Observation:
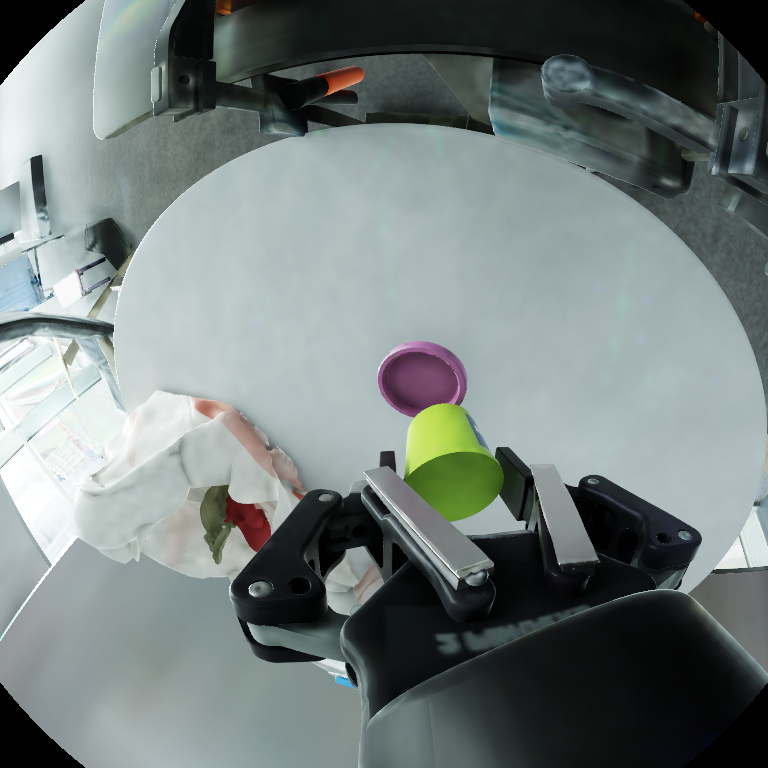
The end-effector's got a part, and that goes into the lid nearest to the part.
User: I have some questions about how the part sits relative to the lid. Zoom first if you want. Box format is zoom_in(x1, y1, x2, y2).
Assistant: zoom_in(340, 270, 540, 470)
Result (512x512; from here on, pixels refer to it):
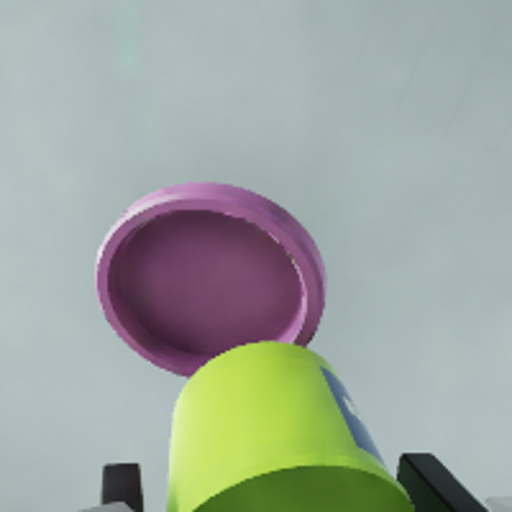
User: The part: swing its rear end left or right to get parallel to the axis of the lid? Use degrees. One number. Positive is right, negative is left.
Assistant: -18
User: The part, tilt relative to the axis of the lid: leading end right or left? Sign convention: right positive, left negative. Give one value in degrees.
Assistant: -18
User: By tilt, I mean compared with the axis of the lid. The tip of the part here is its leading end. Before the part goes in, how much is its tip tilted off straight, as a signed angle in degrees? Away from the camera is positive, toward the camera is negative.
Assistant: +12°
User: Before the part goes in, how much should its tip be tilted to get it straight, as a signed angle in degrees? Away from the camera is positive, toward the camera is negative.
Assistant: -12°
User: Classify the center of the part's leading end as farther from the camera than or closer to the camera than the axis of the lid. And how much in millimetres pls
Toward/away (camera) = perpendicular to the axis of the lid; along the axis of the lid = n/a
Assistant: farther, 18.1 mm
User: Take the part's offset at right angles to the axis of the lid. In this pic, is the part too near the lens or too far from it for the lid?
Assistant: Too far
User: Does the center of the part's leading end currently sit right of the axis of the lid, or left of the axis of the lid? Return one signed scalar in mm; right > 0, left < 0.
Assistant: +19.4
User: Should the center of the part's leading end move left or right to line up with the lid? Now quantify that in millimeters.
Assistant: left, 19.4 mm
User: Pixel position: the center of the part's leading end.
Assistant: (258, 410)
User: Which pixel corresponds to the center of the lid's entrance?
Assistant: (204, 295)
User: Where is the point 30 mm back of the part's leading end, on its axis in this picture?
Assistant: (282, 500)
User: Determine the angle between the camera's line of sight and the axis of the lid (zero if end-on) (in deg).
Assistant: 36°
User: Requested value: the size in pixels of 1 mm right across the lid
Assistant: 4.7
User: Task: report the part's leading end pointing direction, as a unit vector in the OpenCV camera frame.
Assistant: [-0.01, -0.45, 0.89]
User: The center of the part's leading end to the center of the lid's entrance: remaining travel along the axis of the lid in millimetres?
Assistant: 8.0 mm
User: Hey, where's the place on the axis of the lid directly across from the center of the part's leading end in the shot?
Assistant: (195, 316)
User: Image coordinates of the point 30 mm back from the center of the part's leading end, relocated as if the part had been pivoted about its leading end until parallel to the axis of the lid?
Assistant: (227, 509)
